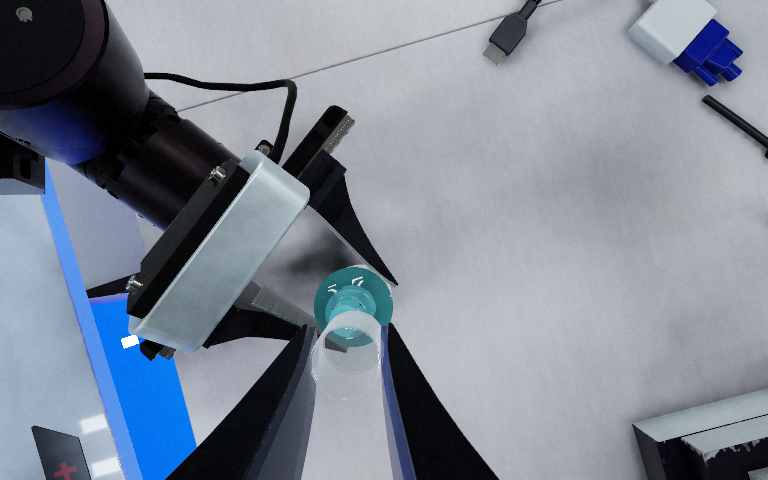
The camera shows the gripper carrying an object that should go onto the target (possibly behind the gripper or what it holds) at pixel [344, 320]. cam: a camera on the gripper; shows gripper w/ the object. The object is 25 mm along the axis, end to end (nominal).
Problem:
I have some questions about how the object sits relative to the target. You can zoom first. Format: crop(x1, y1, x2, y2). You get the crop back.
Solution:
crop(300, 260, 440, 400)
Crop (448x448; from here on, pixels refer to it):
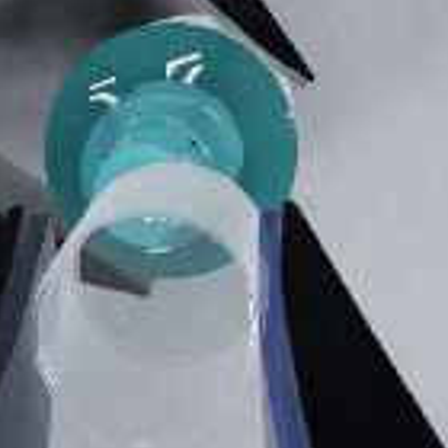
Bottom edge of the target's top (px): (141, 246)
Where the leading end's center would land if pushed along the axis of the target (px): (205, 181)
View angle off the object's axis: 13 degrees
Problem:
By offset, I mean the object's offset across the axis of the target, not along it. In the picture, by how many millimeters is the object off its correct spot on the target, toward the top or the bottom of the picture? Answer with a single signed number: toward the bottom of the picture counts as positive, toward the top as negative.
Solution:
-1.9 mm
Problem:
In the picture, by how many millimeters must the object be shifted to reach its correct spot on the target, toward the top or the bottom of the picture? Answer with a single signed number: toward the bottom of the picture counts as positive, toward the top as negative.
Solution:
+1.9 mm
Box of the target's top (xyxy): [91, 143, 191, 246]
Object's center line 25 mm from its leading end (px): (146, 330)
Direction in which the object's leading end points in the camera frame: [0.01, 0.05, 1.00]
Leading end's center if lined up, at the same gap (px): (82, 281)
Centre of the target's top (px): (141, 194)
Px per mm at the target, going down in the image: 7.0
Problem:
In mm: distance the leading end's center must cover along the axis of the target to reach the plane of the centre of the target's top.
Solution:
Can't tell exactly from nearly end-on: probably 48 to 67 mm. A side view would help.
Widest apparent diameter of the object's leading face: 203 px
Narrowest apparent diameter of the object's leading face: 199 px
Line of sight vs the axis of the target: 12 degrees
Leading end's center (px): (172, 263)
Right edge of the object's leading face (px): (273, 263)
